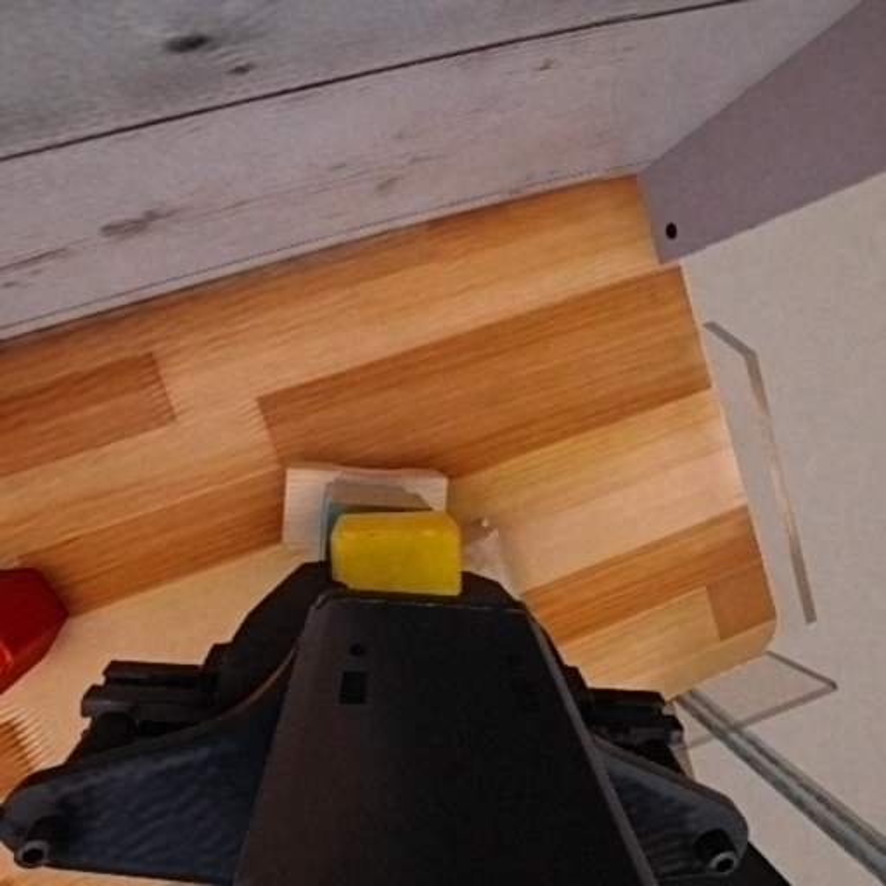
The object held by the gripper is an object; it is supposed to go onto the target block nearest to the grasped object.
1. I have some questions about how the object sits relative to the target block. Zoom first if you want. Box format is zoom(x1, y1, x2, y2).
zoom(220, 430, 480, 690)
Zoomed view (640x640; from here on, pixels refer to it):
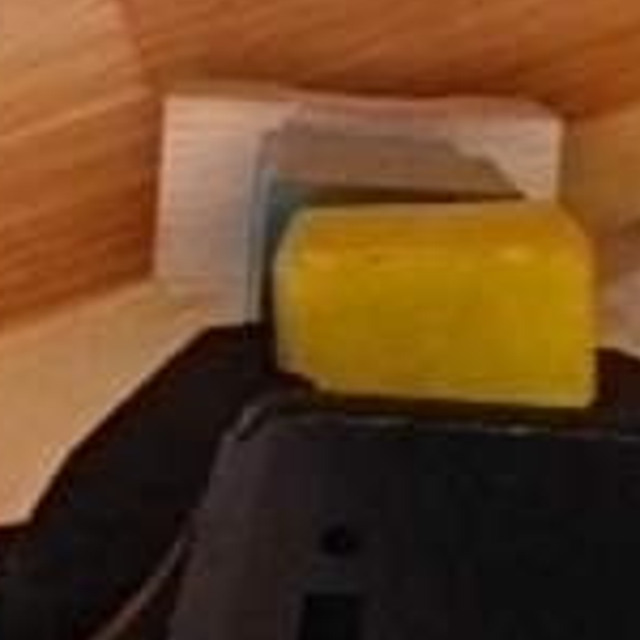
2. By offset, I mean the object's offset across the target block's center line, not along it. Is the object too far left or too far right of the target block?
right
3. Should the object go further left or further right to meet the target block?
left
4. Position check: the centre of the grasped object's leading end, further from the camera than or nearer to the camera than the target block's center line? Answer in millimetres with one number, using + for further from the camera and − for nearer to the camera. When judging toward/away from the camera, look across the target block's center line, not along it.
2
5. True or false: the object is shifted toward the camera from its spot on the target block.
False
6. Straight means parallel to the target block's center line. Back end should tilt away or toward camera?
away
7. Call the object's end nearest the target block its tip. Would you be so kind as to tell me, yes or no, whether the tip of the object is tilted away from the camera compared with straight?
Yes
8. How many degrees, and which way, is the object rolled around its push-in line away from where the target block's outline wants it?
6° counterclockwise.
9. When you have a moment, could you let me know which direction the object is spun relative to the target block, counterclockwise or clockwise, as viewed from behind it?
Counterclockwise
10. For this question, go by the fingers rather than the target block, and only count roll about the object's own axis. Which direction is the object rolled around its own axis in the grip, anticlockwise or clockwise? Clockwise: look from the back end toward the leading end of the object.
anticlockwise
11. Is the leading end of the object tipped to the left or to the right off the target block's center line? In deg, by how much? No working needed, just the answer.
right, 3°
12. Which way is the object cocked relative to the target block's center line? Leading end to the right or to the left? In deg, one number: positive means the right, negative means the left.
3
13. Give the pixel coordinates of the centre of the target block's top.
(392, 317)
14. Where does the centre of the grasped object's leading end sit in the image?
(430, 334)
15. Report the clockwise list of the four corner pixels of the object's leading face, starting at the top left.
(296, 206), (556, 198), (560, 458), (302, 472)
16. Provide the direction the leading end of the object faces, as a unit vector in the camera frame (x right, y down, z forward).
[-0.11, -0.03, 0.99]
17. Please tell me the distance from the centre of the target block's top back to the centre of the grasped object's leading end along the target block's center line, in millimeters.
5 mm
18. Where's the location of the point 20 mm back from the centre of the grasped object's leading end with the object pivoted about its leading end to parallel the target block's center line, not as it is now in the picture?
(451, 391)
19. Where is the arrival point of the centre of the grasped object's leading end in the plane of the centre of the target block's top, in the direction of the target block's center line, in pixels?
(426, 323)
